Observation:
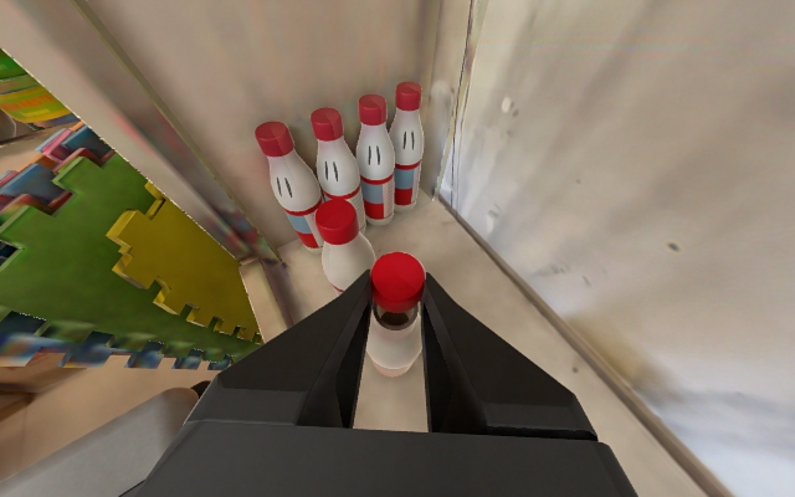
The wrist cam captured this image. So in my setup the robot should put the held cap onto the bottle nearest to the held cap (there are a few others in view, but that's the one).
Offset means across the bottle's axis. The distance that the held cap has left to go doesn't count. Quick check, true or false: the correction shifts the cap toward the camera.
True
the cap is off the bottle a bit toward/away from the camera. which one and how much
away, 9.4 mm
